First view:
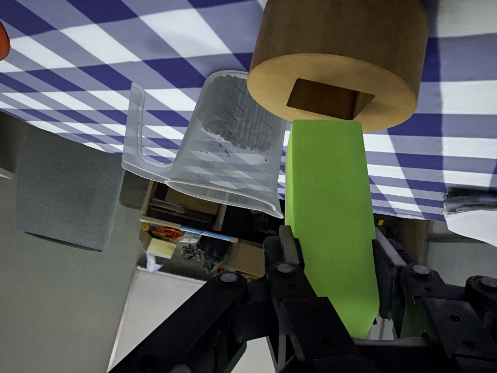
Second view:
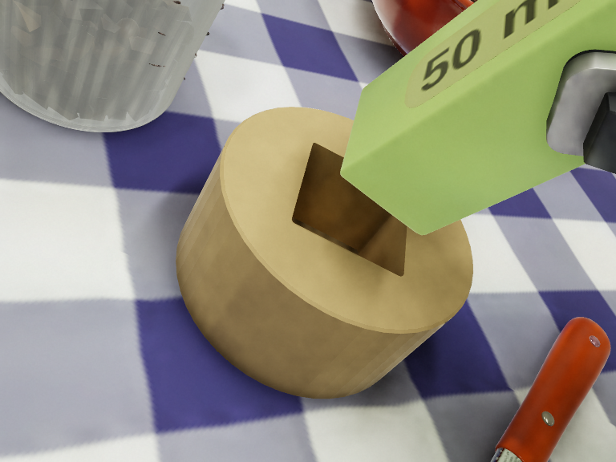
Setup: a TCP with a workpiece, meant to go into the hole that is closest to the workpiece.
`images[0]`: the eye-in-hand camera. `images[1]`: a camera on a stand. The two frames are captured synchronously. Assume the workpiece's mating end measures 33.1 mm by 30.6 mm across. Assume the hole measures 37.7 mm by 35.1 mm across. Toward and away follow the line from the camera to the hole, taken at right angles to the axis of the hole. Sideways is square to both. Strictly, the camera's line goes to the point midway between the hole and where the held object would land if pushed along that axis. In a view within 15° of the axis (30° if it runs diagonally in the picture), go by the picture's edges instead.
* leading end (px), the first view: [320, 134]
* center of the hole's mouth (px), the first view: [327, 101]
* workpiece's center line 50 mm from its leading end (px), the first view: [327, 231]
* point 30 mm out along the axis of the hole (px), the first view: [315, 157]
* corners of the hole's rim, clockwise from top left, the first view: [296, 76], [376, 95], [352, 121], [286, 106]
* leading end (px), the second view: [386, 165]
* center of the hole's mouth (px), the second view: [355, 206]
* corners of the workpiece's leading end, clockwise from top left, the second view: [357, 94], [429, 153], [416, 237], [335, 178]
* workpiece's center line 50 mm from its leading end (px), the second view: [549, 69]
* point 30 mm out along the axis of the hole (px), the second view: [412, 133]
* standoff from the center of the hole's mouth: 17.8 mm
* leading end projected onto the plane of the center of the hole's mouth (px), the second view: [354, 206]
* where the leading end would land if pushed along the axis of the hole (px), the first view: [327, 101]
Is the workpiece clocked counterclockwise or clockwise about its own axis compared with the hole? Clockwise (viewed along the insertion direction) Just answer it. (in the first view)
counterclockwise
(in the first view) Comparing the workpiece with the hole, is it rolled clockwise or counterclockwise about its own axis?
counterclockwise
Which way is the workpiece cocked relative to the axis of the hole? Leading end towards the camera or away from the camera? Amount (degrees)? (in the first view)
away, 13 degrees
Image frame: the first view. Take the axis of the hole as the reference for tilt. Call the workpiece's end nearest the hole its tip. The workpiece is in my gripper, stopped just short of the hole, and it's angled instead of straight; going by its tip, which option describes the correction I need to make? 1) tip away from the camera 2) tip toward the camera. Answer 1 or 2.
2
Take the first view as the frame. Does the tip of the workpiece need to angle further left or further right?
Further right
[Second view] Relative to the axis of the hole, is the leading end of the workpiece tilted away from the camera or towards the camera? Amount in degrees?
away, 6 degrees
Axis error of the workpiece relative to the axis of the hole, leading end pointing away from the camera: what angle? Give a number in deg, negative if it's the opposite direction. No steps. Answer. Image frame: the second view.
+6
